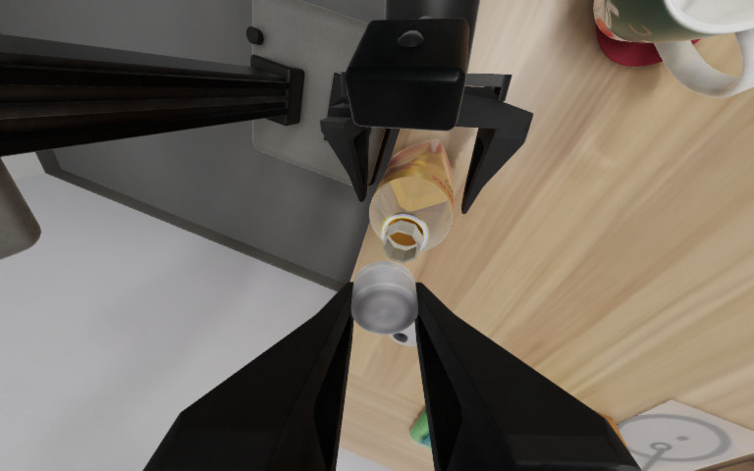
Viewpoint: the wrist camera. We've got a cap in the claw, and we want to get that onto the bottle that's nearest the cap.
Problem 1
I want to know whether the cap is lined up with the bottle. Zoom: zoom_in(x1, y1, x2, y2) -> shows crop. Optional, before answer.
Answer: zoom_in(310, 180, 460, 330)
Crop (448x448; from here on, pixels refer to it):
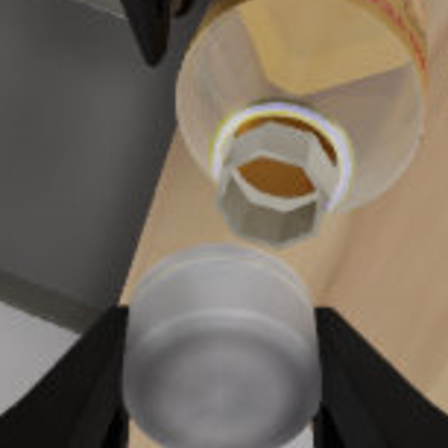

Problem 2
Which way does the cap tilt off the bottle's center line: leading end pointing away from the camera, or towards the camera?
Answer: away

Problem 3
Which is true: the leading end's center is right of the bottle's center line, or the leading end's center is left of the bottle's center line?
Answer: left

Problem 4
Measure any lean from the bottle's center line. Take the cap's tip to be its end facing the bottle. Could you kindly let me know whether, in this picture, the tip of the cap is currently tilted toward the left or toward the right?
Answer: The tip is tilted toward the left.

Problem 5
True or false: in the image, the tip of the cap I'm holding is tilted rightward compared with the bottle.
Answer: False
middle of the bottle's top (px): (269, 201)
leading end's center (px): (220, 322)
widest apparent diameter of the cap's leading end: 188 px
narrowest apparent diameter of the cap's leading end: 149 px
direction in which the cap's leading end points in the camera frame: [0.02, -0.46, 0.89]
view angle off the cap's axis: 39°
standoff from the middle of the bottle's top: 37.3 mm
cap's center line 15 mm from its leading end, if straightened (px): (198, 393)
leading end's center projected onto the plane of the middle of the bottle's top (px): (258, 198)
